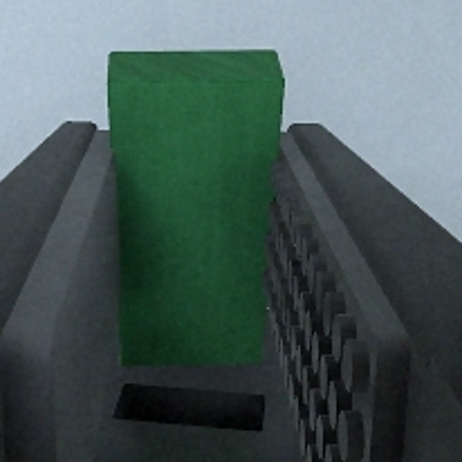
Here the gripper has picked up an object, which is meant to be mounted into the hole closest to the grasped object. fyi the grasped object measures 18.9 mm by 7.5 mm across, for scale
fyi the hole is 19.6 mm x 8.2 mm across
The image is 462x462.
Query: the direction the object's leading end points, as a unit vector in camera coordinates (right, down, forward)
[-0.01, 0.81, 0.59]
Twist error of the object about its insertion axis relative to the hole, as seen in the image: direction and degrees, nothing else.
counterclockwise 10.3°
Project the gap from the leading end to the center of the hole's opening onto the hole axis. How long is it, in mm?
5.5 mm
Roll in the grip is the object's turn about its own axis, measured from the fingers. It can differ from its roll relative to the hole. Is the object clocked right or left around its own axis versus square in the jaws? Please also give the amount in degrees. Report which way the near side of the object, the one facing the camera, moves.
2.3° right
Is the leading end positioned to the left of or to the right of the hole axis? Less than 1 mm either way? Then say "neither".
neither
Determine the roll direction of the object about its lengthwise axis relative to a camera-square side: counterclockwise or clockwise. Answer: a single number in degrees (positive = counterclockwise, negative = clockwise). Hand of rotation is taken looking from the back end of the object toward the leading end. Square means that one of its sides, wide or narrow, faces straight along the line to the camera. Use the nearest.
+3.3
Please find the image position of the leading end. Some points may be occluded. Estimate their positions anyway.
[190, 347]
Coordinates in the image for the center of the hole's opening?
[190, 406]
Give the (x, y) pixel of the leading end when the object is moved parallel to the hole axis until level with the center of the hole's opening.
[189, 381]
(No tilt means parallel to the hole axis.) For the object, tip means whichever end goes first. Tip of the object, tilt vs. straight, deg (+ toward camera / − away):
-12.0°
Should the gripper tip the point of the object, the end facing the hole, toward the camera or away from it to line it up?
Toward the camera
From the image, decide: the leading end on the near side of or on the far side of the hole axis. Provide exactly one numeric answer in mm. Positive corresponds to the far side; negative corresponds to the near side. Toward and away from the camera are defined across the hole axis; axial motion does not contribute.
+5.9
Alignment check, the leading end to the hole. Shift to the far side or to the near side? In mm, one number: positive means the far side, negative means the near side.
-5.9
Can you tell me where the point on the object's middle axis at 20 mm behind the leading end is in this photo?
[192, 229]
